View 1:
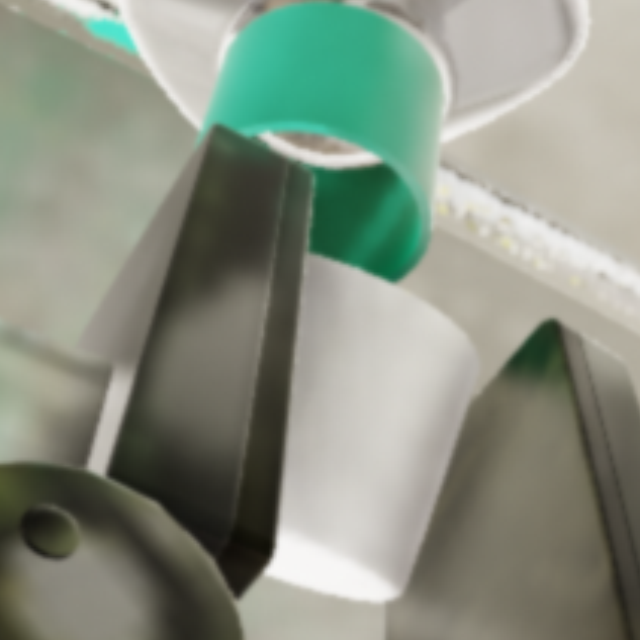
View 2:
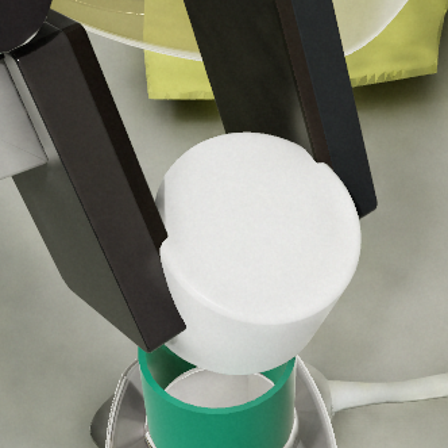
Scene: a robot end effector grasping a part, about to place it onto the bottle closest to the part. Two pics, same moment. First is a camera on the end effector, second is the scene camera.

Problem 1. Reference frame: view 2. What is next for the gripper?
Tilt the part's tail end 10 degrees to the left and 18 degrees further from the camera, pivoting on its leading end. Shift the part 2.2 mm to the left and 2.6 mm nearer to the camera. Then push it straight on.
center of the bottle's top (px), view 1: (305, 217)
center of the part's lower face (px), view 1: (329, 321)
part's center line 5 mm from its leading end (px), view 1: (307, 381)
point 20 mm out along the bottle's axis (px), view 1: (262, 426)
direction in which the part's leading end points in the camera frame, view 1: [0.34, -0.87, 0.35]
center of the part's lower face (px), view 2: (232, 285)
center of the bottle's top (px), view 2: (217, 348)
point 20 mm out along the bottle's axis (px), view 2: (212, 243)
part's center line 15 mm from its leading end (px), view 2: (256, 235)
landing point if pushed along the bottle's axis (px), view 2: (234, 332)
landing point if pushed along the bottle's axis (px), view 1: (345, 229)
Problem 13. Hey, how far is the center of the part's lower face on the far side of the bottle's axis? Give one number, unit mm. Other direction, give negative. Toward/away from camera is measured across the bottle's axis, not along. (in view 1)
0.4
